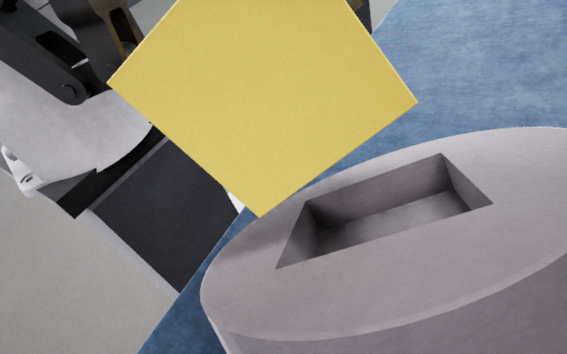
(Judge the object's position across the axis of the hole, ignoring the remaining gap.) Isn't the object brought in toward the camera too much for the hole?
No

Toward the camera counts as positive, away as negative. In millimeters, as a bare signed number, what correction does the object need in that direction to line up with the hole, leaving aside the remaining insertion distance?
14.9

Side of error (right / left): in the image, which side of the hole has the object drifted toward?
Left

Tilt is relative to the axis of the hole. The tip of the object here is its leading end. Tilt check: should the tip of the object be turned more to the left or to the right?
left

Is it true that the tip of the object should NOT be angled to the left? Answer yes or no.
no

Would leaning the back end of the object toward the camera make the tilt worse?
Yes
